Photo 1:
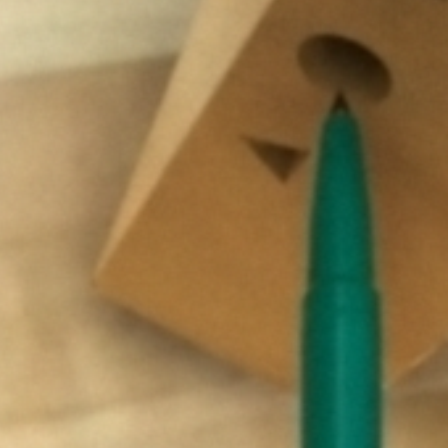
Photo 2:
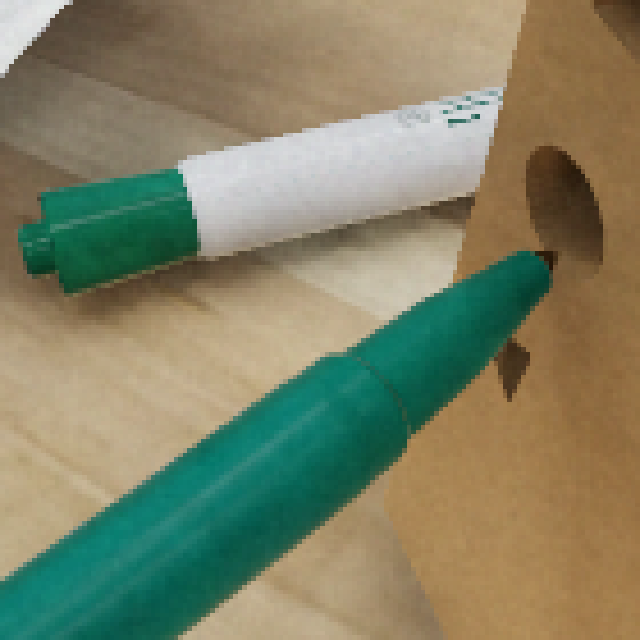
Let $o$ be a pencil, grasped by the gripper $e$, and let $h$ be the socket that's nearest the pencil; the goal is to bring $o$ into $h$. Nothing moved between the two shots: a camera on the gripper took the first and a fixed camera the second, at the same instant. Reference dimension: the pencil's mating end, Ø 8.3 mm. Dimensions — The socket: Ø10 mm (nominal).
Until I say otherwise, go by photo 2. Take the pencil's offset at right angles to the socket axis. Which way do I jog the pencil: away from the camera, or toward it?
toward
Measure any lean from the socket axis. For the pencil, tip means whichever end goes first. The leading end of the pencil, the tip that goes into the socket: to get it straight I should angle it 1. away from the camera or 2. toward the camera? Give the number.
2
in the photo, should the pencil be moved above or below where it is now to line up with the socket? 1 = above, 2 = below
1
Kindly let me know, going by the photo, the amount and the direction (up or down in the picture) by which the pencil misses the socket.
Down, 2.3 mm
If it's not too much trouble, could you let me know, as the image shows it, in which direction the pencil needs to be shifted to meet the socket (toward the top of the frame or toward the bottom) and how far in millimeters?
Toward the top of the frame, 2.3 mm
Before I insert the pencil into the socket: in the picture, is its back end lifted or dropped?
Dropped
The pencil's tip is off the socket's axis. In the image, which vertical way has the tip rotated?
Up
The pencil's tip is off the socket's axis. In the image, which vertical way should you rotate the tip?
Down
